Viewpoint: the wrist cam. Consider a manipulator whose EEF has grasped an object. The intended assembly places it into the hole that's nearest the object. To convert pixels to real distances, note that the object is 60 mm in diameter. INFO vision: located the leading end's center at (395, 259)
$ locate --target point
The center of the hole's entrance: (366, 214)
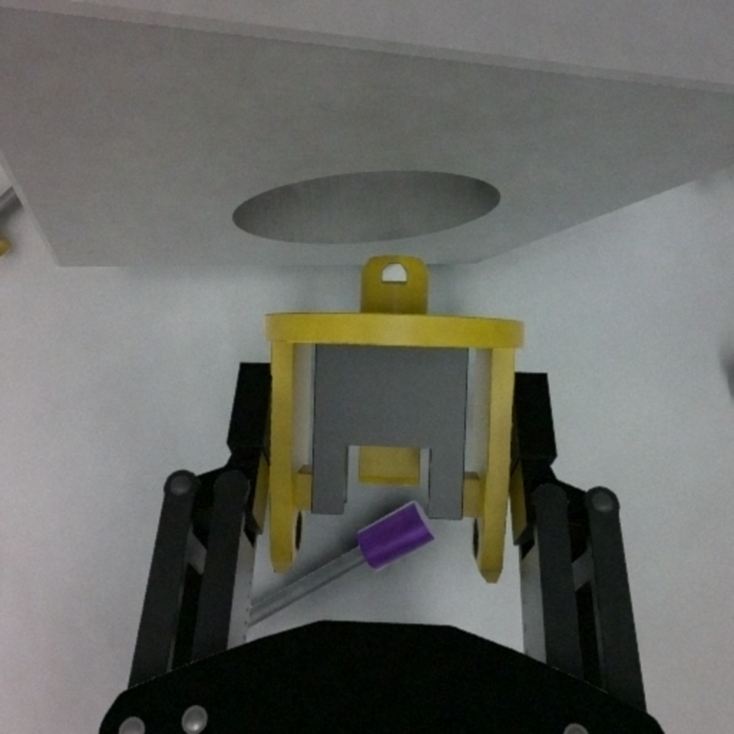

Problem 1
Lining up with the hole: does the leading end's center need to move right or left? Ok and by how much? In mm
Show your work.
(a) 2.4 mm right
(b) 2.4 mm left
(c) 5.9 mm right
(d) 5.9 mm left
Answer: Leading end at (395, 259), hole at (366, 214)
Gap along the axis ≈ 11.0 mm
Pushed straight in, it lands at (391, 212)
Its miss has a component of 25.4 px right
Scale that way ≈ 4.28 px/mm
Offset = 25.4 / 4.28 = 5.9 mm
=> d
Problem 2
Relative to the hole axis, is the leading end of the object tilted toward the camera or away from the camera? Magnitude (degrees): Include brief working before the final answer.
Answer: Leading end at (395, 259)
50 mm back along its center line: (388, 471)
If it were straight, that would be at (411, 473)
The difference has a component of 1.7 px away from the camera
At about 0.65 px/mm, that's 1.7 / 0.65 = 2.6 mm
Its back end leans asin(2.6 / 50) = 3° that way, so its leading end points toward the camera
=> toward, 3 degrees
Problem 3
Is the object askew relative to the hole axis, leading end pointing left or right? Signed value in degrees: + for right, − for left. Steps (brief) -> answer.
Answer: Leading end at (395, 259)
50 mm back along its center line: (388, 471)
If it were straight, that would be at (411, 473)
The difference has a component of 23.0 px left
At about 4.27 px/mm, that's 23.0 / 4.27 = 5.4 mm
Its back end leans asin(5.4 / 50) = 6° that way, so its leading end points right
=> 6
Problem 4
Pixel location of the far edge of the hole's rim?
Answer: (370, 242)
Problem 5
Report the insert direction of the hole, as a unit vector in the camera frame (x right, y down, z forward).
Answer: [-0.08, -1.00, 0.02]
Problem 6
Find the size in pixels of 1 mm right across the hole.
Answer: 4.3
